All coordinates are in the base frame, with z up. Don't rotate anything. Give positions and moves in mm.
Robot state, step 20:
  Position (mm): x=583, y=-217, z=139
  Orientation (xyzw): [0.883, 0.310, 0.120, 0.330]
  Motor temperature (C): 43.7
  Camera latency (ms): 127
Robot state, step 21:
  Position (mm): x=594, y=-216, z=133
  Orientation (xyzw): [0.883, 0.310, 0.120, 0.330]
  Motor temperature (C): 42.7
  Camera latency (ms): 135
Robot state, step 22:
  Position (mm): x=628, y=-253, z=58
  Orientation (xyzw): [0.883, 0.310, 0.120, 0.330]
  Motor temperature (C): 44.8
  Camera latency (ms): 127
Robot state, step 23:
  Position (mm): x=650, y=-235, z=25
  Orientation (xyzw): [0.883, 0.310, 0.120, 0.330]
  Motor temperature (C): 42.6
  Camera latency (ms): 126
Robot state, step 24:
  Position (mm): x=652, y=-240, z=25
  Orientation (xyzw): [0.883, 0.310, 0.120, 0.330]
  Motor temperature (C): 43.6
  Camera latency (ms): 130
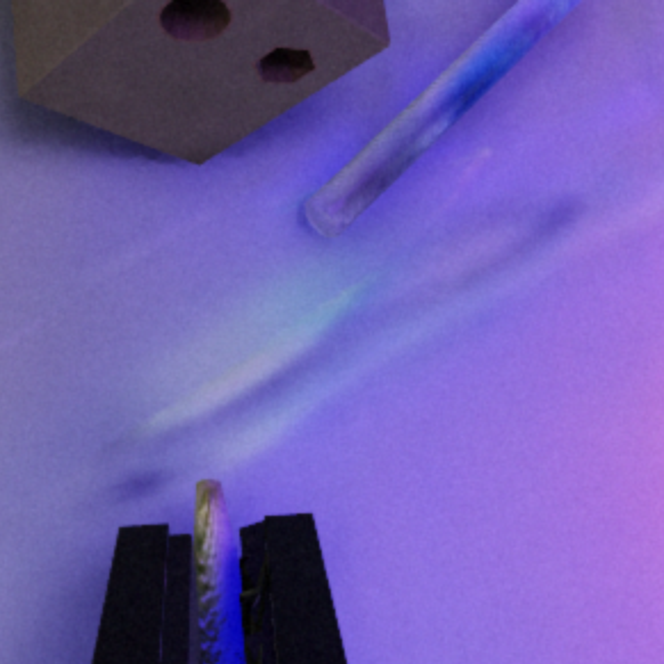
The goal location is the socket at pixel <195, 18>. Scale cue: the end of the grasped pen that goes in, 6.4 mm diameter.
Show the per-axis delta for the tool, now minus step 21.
x=58, y=-24, z=-108

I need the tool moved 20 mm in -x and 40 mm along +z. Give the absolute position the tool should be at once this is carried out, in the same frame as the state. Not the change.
x=632, y=-240, z=65
